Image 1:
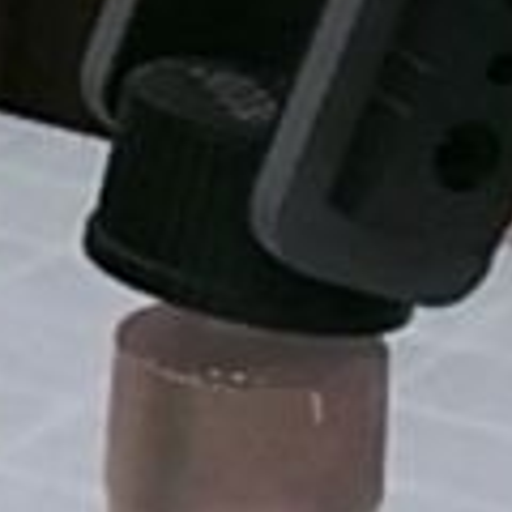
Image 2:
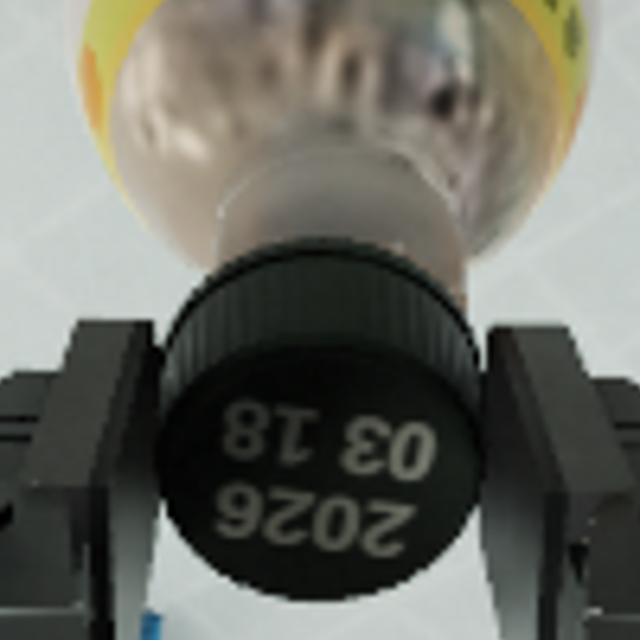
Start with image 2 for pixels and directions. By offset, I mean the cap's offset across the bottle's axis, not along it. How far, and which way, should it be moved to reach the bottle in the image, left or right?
2.0 mm right
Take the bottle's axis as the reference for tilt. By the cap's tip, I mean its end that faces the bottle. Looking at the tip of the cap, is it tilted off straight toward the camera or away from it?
Away
